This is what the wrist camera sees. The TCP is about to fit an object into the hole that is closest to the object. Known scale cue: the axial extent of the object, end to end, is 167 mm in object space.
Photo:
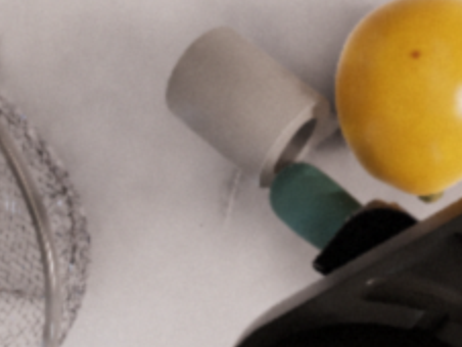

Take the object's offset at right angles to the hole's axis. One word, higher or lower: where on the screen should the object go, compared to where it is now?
higher
